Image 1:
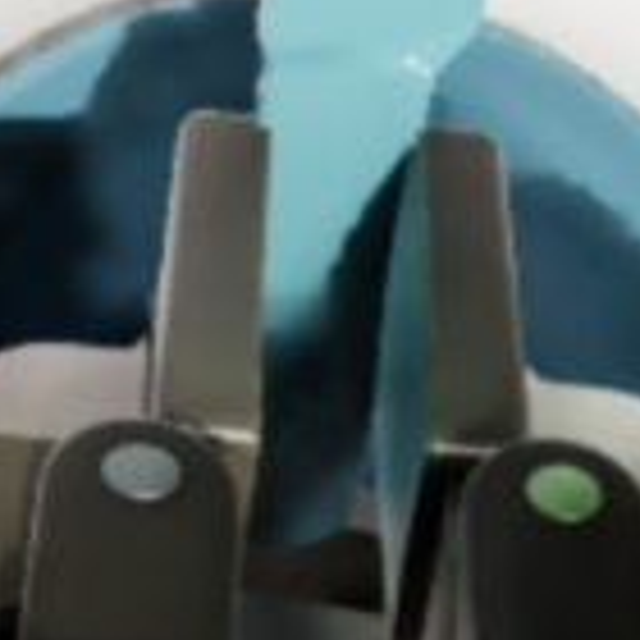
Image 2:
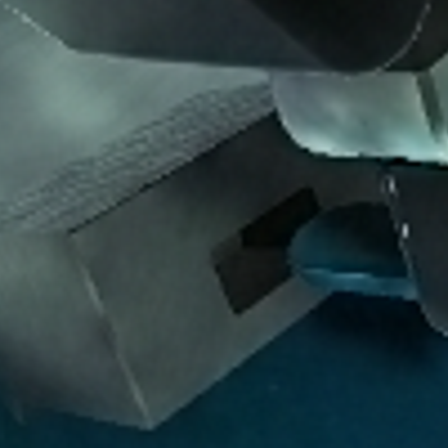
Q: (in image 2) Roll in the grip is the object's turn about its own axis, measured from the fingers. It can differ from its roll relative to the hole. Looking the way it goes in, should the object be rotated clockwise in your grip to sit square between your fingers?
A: Yes
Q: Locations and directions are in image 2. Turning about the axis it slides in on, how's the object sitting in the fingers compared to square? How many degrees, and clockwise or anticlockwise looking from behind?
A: 4 degrees anticlockwise
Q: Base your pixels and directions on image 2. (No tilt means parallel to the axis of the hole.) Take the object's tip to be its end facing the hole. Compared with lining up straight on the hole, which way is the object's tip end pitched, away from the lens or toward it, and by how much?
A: Toward the lens, 3°
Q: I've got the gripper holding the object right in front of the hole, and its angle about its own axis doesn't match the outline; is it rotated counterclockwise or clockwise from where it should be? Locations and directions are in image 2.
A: It's rotated 11° counterclockwise from where it should be.
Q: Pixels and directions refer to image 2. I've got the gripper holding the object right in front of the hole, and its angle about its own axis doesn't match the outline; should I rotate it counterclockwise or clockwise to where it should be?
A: Rotate it 11° clockwise.
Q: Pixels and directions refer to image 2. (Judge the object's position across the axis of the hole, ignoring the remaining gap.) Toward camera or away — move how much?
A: 1.9 mm toward the camera.
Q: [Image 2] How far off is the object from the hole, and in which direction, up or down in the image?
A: 1.1 mm up
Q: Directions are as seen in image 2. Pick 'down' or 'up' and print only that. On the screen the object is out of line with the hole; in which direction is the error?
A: up
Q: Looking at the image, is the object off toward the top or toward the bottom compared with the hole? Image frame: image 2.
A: It's off toward the top of the image.
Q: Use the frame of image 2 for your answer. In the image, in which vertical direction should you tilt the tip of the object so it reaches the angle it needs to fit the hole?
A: Down
